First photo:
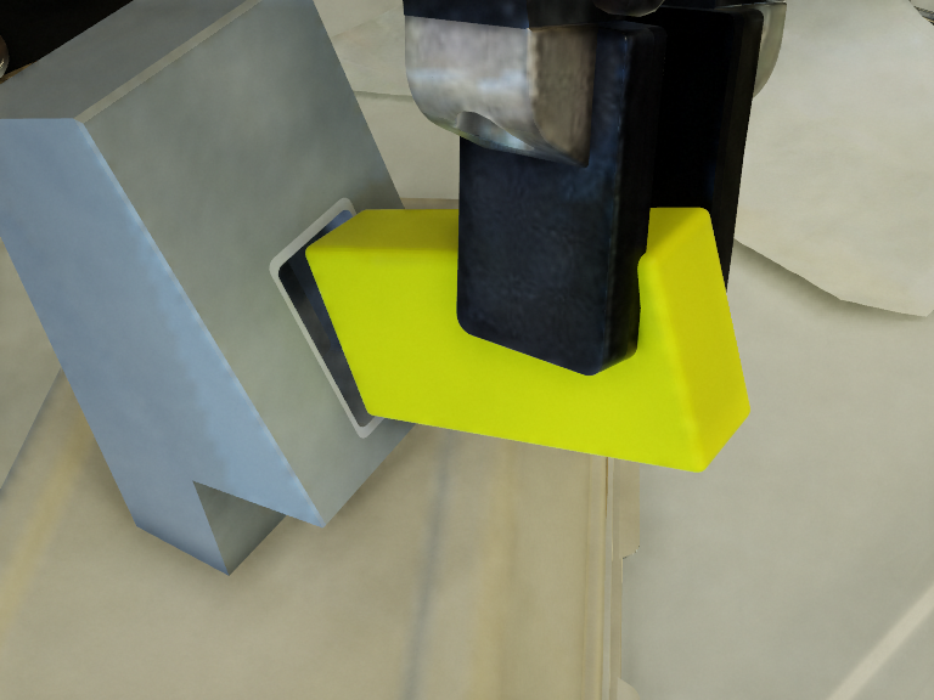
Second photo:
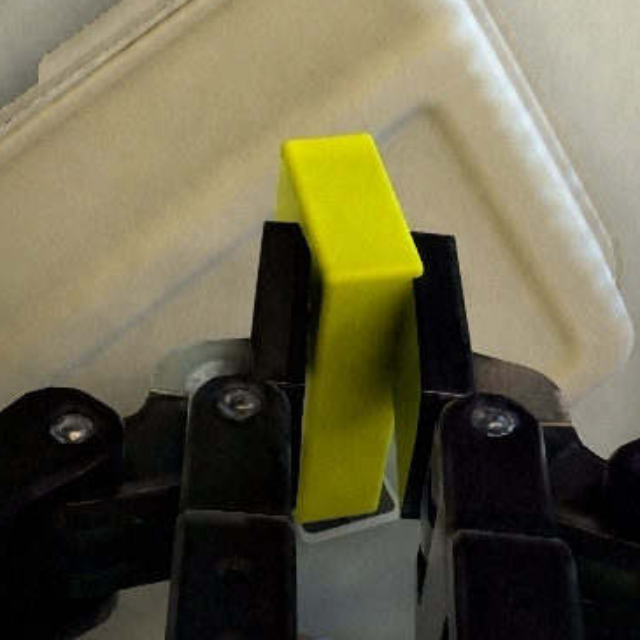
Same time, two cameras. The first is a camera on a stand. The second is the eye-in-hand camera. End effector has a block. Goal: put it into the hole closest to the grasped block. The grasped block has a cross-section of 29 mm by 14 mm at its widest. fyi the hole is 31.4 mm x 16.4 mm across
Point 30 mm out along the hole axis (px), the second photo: (332, 328)
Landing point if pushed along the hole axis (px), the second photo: (315, 458)
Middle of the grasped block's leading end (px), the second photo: (316, 449)
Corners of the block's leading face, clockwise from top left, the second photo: (259, 388), (336, 378), (378, 514), (295, 527)
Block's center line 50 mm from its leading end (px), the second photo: (344, 241)
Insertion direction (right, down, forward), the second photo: [-0.07, 0.76, 0.65]
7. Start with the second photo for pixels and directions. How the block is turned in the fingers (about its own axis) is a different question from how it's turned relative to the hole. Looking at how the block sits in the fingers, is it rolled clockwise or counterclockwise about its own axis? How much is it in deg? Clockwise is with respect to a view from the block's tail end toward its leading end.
Counterclockwise, 15°
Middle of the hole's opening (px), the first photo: (354, 321)
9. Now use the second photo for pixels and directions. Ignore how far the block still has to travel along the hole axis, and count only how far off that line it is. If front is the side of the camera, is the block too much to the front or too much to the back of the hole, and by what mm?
Too much to the front, 2 mm.
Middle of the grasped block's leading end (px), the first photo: (364, 313)
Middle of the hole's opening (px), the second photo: (316, 451)
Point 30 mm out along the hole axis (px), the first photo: (506, 347)
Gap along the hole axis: 2 mm
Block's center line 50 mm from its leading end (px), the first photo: (646, 337)
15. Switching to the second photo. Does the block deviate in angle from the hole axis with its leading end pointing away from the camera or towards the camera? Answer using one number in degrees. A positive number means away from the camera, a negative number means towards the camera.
3
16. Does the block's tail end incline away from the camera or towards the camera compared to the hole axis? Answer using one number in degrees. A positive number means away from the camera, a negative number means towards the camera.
-3
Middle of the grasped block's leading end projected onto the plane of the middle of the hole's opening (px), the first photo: (354, 311)
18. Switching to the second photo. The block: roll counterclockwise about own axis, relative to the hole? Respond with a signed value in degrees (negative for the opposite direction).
-9
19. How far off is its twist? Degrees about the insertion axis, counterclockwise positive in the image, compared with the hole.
-9
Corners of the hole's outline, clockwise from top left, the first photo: (275, 270), (347, 205), (422, 364), (361, 431)
